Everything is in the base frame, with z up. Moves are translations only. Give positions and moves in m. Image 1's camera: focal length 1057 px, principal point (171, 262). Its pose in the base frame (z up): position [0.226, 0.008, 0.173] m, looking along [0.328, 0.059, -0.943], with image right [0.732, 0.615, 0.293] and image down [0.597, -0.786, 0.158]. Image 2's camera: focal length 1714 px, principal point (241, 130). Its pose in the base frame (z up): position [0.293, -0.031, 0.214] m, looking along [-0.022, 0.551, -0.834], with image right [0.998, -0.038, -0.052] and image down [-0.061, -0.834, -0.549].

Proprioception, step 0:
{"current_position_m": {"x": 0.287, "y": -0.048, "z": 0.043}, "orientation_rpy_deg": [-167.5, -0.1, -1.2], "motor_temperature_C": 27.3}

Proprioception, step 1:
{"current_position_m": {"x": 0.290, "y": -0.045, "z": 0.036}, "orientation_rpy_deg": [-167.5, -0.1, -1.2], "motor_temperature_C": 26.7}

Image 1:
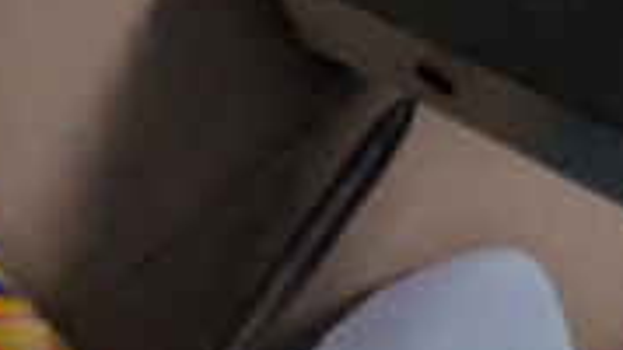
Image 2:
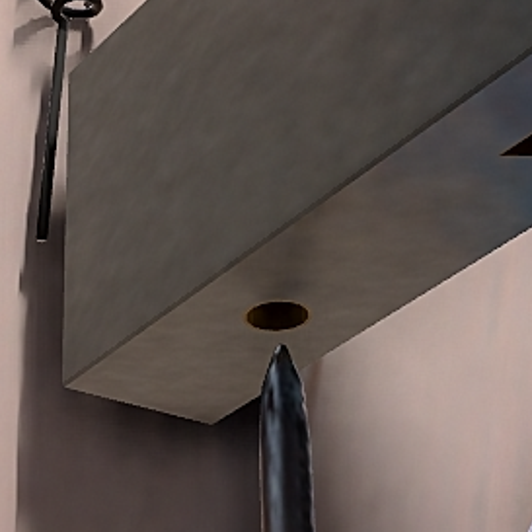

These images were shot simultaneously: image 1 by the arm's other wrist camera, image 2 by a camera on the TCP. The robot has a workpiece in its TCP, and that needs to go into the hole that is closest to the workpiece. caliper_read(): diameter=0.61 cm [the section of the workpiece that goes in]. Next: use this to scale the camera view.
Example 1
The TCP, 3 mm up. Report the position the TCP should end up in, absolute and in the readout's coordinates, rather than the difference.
{"x": 0.290, "y": -0.045, "z": 0.039}
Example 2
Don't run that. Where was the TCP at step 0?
{"x": 0.287, "y": -0.048, "z": 0.043}
